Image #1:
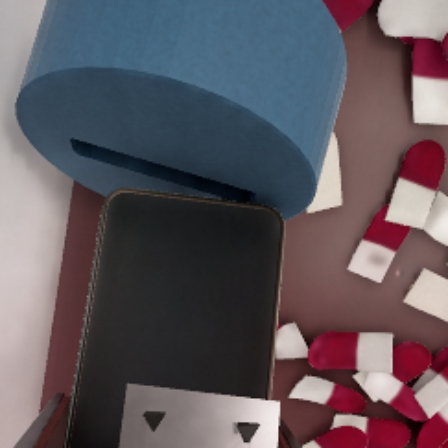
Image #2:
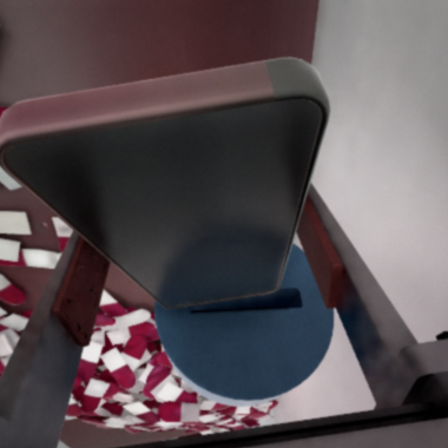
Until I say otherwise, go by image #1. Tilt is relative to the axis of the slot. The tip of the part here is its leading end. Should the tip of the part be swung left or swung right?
It should be swung right.
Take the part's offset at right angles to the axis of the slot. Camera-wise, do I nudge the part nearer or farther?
nearer
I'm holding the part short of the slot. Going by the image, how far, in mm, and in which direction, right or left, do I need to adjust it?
16.9 mm, left
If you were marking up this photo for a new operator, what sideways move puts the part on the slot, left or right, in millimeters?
Left, 16.9 mm
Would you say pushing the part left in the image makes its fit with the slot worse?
No
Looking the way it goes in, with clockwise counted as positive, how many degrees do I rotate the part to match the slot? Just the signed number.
+3.8
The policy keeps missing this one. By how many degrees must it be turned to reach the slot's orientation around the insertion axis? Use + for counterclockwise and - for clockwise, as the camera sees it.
-3.8°
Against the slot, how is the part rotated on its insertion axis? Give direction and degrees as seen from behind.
Anticlockwise 3.8°
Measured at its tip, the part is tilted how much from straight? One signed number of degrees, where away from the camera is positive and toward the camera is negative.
+7.0°
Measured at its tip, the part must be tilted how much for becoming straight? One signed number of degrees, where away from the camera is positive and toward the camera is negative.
-7.0°
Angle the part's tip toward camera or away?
toward
